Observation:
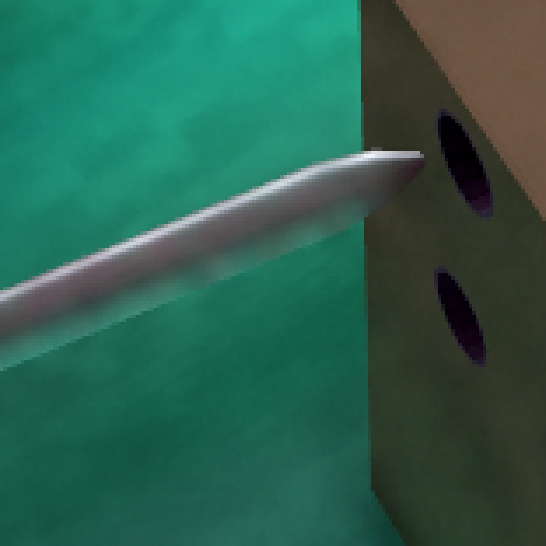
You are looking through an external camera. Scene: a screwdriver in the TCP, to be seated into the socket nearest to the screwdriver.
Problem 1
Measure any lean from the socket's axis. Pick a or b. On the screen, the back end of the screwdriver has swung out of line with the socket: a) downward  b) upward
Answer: b
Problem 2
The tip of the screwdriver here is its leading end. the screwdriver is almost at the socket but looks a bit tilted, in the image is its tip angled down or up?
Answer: its tip is angled down.
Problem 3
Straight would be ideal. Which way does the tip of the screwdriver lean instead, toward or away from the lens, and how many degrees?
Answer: Toward the lens, 7.4°
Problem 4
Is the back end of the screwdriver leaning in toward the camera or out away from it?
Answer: away
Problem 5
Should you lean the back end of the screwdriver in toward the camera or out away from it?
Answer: toward
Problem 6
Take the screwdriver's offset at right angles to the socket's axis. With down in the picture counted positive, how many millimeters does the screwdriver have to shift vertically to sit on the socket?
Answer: 2 mm
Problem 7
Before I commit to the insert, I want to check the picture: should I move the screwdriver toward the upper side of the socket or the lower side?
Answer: Move it toward the lower side in the picture.
